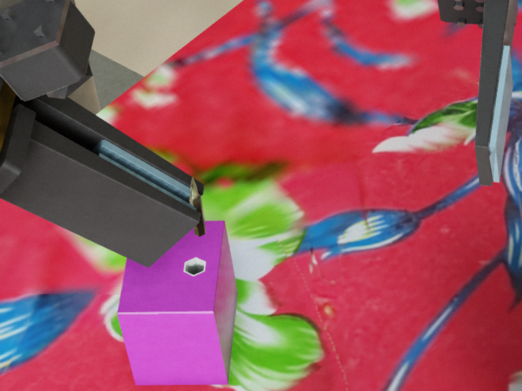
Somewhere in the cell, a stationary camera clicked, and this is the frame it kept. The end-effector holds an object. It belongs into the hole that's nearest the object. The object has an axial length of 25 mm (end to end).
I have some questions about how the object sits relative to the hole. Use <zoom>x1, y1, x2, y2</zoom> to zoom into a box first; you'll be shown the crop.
<zoom>130, 150, 290, 310</zoom>
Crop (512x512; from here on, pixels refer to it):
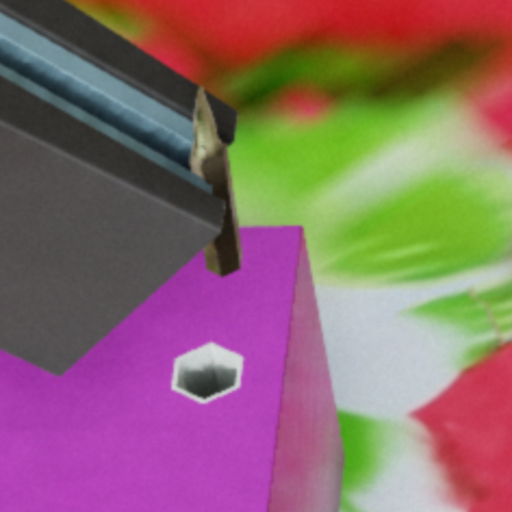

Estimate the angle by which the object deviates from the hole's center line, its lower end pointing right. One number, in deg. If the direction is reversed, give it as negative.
-2

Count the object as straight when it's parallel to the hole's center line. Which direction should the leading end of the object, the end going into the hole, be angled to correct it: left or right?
right

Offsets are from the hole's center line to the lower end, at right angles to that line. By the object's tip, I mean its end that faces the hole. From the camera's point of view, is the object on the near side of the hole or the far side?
The near side.

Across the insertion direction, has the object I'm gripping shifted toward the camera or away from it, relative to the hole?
It has shifted toward the camera.

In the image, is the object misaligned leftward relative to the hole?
No

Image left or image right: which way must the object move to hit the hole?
Image left

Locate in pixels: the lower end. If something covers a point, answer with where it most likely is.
(224, 263)

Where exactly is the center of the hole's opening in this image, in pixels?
(207, 372)

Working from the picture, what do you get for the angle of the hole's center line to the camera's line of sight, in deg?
42 deg

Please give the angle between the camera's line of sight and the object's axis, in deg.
44 deg

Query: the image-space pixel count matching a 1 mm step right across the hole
9.4

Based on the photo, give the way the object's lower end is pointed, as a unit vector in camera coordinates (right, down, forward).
[0.08, 0.70, 0.71]

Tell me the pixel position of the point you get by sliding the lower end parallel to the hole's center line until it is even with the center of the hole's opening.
(246, 371)
